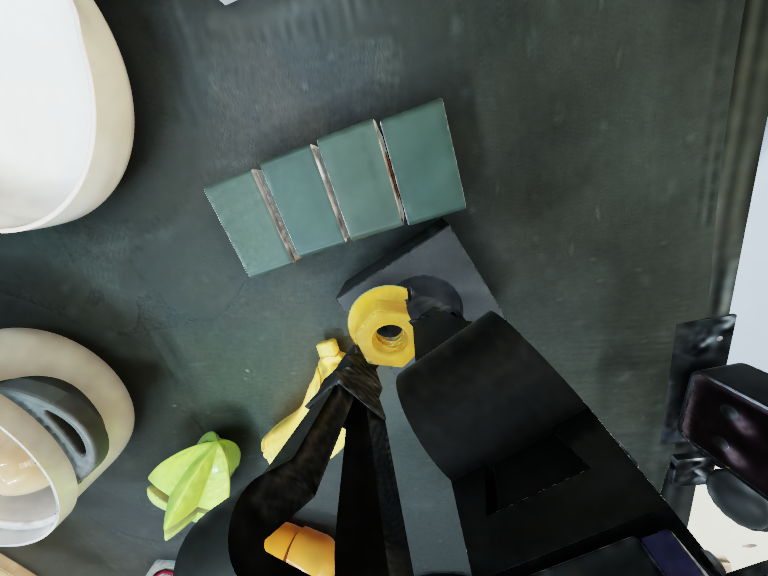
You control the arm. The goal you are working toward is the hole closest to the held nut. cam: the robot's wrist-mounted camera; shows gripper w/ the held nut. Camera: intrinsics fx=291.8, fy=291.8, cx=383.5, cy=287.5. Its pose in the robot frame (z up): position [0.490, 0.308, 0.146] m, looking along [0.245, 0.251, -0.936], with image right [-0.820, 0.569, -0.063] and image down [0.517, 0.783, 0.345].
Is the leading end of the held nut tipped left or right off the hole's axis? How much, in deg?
left, 4°
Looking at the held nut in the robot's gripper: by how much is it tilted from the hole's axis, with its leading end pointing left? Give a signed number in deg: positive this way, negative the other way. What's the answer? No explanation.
4
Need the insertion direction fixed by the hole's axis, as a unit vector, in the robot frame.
[0.00, 0.00, -1.00]
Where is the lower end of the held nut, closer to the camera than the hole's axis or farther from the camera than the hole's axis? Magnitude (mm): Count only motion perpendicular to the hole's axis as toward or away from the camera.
closer, 1.6 mm
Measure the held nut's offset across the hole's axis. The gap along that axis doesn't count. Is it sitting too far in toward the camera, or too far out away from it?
Too far in toward the camera
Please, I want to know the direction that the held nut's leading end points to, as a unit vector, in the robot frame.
[0.02, -0.09, -1.00]
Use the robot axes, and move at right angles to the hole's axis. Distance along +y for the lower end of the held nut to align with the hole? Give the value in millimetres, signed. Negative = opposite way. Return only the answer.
9.0
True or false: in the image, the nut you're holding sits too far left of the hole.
True
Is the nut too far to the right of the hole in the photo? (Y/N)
N
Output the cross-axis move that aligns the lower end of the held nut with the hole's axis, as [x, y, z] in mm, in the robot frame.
[-11.4, 9.0, 0.0]
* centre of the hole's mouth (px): (422, 313)
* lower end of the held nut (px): (389, 323)
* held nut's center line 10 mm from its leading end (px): (390, 336)
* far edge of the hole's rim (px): (422, 348)
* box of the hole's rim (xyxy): [383, 275, 463, 347]
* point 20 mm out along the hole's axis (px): (426, 335)
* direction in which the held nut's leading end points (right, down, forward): [-0.01, -0.40, 0.92]
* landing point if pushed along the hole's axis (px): (390, 310)
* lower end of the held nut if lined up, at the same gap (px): (424, 326)
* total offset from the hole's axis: 14.6 mm
